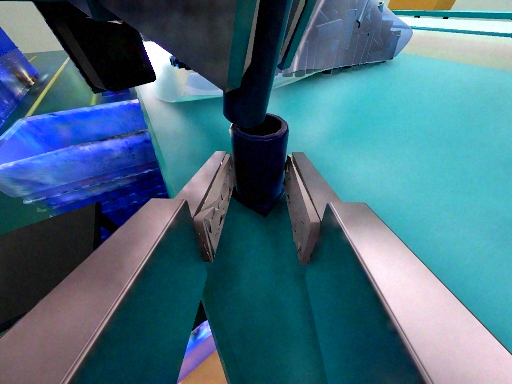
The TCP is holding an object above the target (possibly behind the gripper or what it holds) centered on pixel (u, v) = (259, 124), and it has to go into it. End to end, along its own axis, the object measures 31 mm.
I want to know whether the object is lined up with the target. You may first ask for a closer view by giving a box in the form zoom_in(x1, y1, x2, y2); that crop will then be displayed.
zoom_in(180, 30, 330, 180)
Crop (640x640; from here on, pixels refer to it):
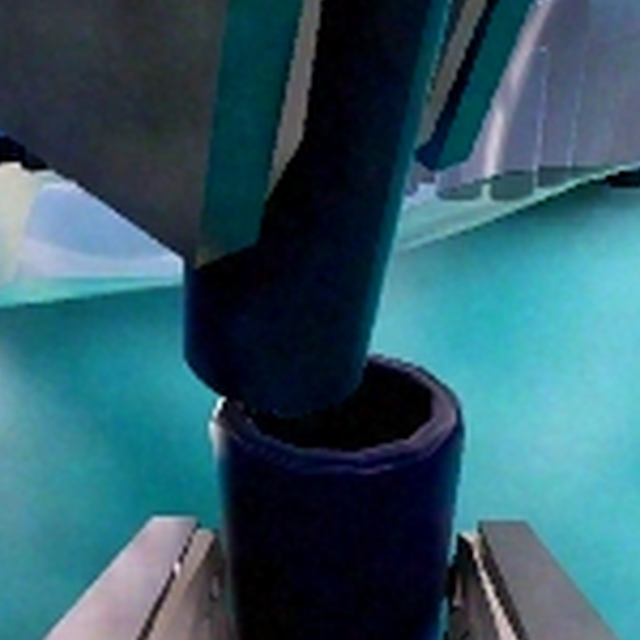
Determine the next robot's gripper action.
Swing the object's rear end 10° to the left and 7° further from the camera, pivoting on its bottom. Move the object 5 mm to the right and 1 mm further from the camera. Then slide it straight in.
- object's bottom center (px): (273, 363)
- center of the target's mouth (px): (339, 401)
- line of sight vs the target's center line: 64°
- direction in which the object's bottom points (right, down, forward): [-0.17, 0.56, 0.81]
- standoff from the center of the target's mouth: 3 mm
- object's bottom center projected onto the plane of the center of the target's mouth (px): (275, 408)
